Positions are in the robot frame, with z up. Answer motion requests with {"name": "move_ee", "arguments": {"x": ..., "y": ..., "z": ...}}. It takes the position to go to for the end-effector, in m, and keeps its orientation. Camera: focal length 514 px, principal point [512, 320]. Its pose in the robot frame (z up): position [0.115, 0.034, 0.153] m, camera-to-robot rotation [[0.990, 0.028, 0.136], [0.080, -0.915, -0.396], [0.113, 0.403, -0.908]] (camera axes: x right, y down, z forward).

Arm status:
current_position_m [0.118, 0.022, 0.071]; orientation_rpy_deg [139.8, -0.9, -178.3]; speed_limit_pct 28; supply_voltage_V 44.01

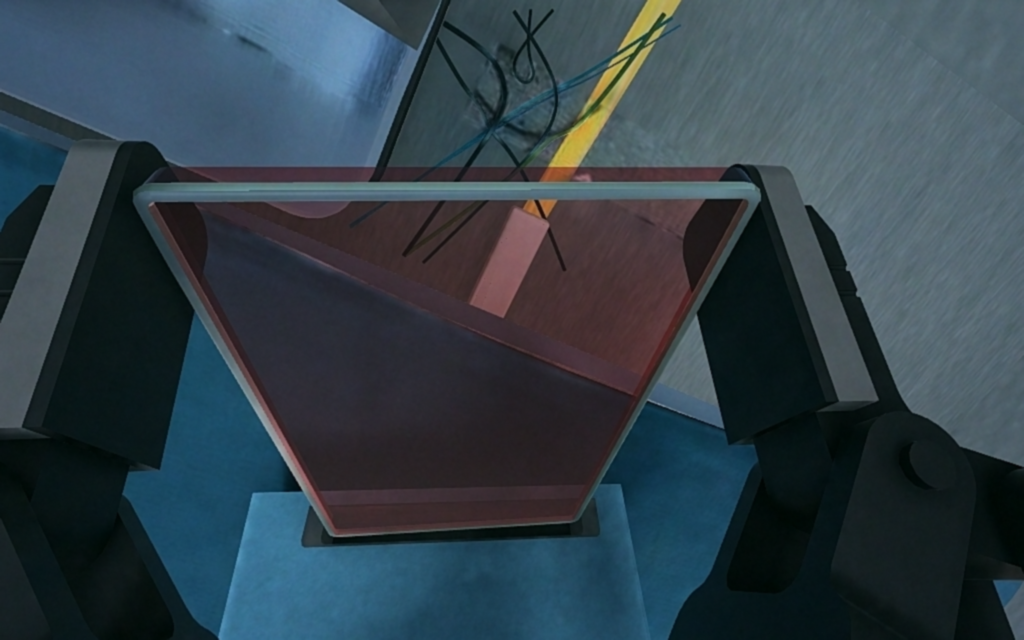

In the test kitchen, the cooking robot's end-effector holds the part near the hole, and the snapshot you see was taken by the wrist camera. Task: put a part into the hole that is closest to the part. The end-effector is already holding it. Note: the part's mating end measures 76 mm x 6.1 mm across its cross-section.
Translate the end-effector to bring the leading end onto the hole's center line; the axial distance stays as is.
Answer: {"name": "move_ee", "arguments": {"x": 0.117, "y": 0.022, "z": 0.070}}
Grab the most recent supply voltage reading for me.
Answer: 44.01 V
